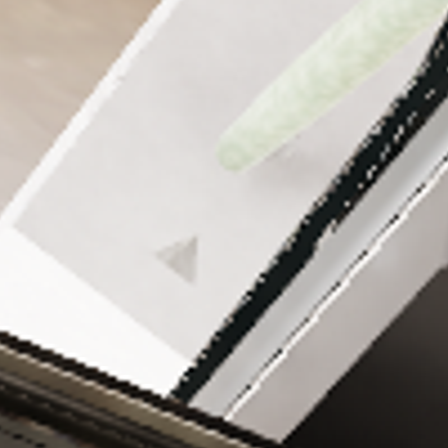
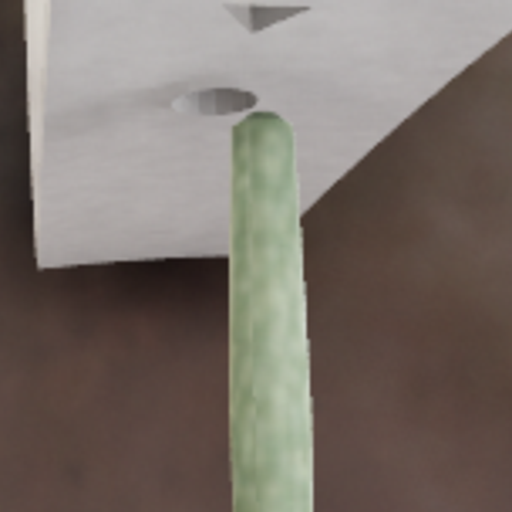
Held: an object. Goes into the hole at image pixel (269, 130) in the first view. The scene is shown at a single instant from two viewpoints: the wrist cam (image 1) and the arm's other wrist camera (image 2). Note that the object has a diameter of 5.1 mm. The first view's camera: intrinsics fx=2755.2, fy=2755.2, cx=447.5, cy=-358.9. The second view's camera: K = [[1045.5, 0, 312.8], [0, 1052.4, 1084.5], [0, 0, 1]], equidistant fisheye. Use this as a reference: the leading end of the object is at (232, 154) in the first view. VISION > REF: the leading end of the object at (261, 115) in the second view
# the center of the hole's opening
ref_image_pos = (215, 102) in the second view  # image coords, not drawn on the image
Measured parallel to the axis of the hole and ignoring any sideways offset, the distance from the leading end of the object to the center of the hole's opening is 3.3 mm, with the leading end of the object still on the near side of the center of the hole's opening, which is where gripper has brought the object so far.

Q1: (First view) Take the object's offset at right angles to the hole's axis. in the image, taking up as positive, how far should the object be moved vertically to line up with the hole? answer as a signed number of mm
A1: +4.0 mm
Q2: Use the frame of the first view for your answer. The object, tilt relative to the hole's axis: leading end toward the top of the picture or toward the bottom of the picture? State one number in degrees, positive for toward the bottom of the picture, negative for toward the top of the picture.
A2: -1
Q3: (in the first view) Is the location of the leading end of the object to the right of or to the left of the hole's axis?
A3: Left
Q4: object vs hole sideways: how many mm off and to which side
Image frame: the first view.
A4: 4.6 mm, left
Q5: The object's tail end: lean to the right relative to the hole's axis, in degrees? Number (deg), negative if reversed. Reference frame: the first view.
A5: 1
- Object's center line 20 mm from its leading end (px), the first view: (308, 88)
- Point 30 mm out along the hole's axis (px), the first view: (382, 22)
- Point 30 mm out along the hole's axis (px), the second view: (237, 496)
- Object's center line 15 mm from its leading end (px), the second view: (267, 322)
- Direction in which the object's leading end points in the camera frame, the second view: [-0.02, -0.84, -0.53]
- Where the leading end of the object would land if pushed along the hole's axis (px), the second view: (259, 73)
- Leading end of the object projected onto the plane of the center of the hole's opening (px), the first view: (221, 165)
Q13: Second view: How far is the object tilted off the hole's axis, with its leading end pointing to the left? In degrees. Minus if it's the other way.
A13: -1
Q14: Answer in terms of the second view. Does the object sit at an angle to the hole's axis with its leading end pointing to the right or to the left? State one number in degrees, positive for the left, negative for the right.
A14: -1
